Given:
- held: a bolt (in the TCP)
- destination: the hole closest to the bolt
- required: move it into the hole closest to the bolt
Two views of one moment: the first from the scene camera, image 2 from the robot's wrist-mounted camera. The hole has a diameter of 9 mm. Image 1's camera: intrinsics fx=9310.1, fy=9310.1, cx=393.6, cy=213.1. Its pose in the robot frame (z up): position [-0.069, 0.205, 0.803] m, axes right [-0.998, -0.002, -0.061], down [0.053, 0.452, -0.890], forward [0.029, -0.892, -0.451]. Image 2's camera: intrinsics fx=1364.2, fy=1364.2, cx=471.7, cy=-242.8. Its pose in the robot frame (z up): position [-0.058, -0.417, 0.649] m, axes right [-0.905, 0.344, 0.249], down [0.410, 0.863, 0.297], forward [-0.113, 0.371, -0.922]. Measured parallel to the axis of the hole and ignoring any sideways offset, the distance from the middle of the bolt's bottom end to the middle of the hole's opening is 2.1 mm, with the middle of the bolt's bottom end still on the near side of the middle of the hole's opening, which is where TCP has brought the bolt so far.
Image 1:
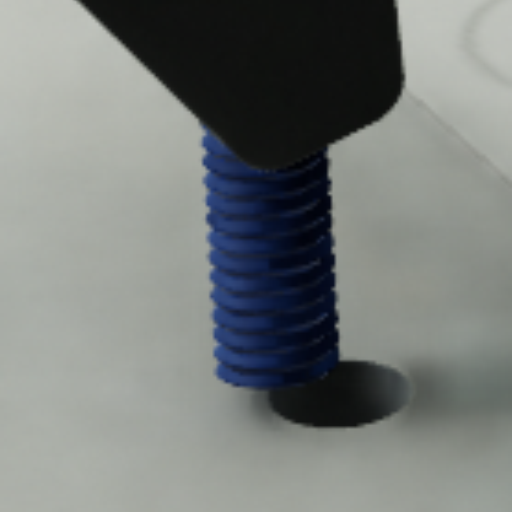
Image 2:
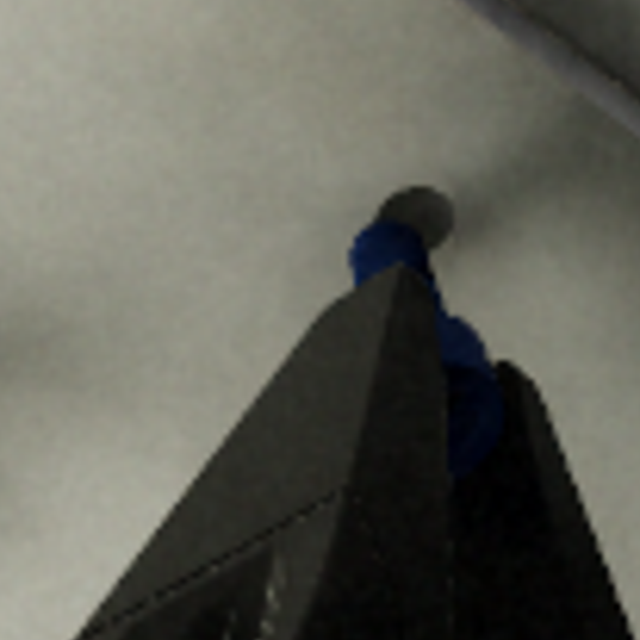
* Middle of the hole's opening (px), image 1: (341, 392)
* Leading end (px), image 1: (277, 366)
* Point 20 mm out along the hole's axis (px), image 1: (320, 112)
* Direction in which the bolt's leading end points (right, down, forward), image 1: [0.05, 0.93, 0.35]
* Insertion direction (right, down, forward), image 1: [0.06, 0.89, 0.45]
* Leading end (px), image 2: (385, 250)
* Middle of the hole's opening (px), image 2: (414, 223)
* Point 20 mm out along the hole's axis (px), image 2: (458, 350)
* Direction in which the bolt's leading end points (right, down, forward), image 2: [-0.22, -0.20, 0.95]
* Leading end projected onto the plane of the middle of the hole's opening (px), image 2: (381, 238)
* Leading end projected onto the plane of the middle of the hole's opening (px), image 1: (279, 395)
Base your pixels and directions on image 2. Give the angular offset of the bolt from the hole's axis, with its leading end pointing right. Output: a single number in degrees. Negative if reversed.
0
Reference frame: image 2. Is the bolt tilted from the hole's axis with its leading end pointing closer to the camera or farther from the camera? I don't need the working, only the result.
Farther
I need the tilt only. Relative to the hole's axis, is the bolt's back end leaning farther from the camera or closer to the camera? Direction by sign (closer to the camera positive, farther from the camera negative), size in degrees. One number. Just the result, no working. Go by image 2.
6
